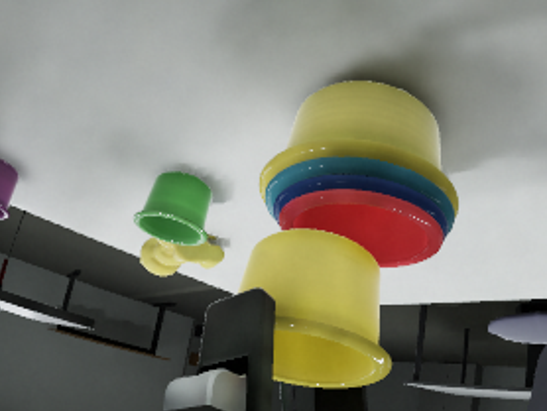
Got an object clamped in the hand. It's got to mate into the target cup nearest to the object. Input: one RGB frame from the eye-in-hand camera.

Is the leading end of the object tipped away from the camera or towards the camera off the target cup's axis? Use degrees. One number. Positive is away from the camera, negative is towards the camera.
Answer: 14.0

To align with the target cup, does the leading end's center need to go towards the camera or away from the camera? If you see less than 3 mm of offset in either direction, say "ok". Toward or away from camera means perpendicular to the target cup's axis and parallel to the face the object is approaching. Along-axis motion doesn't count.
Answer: ok

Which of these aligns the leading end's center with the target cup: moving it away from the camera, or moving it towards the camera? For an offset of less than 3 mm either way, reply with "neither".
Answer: neither

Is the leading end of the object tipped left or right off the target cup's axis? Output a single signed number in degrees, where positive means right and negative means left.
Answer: -0.3

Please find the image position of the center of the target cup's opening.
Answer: [359, 239]

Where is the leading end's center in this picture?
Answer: [315, 266]

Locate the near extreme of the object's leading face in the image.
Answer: [318, 226]

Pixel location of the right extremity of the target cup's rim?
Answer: [426, 251]

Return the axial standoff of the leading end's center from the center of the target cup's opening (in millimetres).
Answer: 15.2

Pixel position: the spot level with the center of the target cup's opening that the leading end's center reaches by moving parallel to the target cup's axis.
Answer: [321, 232]

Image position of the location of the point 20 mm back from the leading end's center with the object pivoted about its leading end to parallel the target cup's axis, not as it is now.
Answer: [307, 314]

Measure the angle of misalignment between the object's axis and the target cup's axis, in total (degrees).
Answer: 14.0
